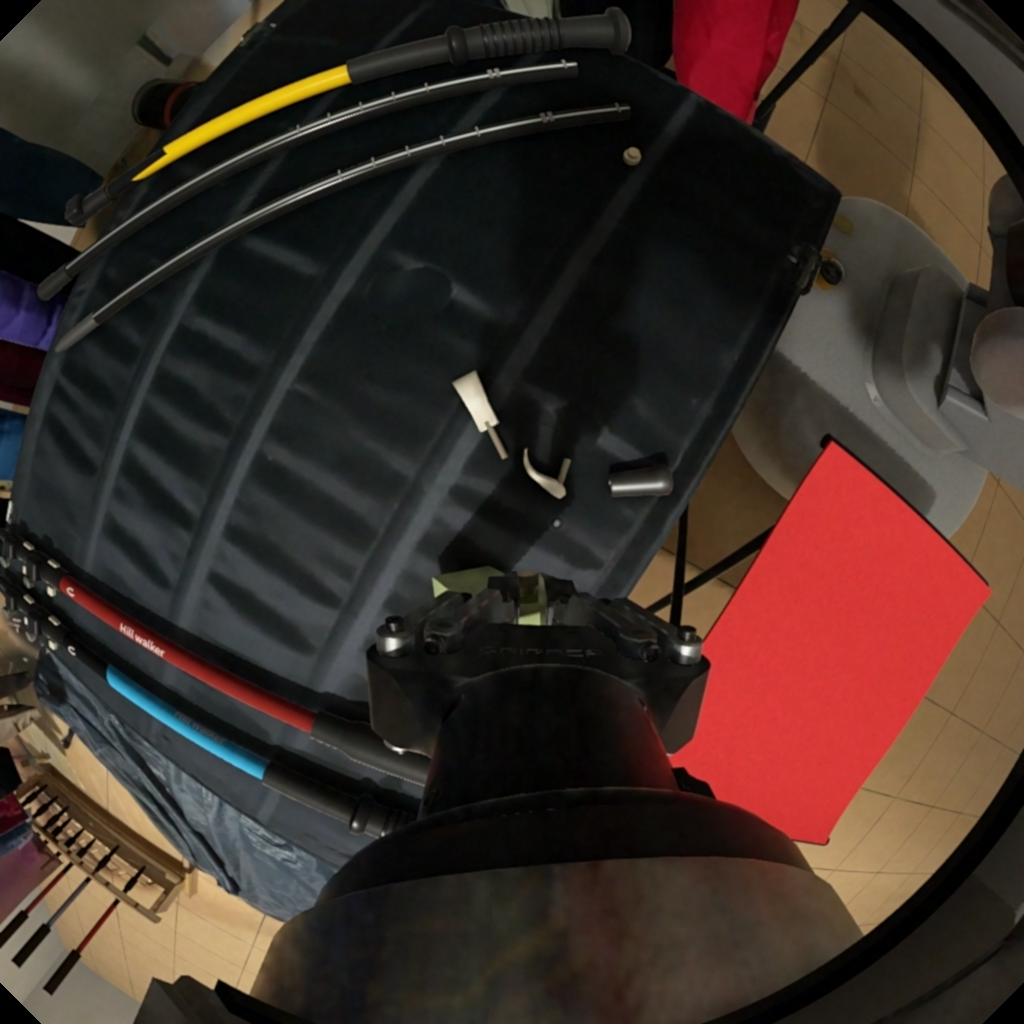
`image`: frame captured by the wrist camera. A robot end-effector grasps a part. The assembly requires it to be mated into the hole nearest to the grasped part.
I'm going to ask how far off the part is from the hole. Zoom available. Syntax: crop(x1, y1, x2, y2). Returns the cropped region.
crop(480, 530, 580, 630)
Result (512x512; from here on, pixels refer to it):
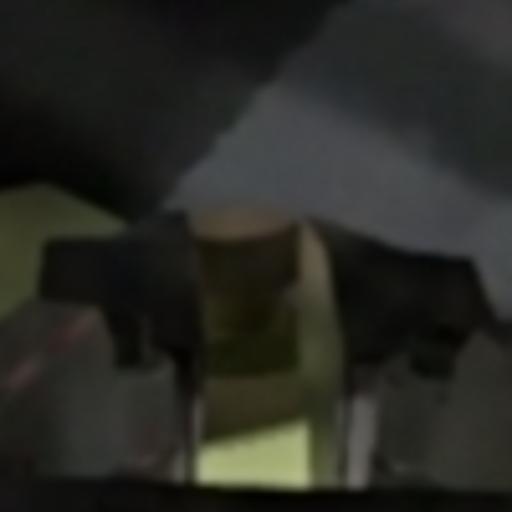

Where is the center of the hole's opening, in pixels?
(247, 356)

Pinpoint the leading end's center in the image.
(245, 322)

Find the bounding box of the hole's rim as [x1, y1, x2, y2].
[176, 334, 318, 379]

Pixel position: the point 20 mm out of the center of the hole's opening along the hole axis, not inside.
(229, 150)

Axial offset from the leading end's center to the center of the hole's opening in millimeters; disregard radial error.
2 mm

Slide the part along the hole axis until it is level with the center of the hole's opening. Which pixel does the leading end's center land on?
(247, 344)

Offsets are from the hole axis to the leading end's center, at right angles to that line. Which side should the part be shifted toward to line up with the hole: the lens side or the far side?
the lens side

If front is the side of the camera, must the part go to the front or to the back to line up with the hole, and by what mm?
To the front, 4 mm.

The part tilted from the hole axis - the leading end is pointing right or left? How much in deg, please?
Left, 0.5 deg

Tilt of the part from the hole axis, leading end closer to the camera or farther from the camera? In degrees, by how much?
Farther, 1.0 deg
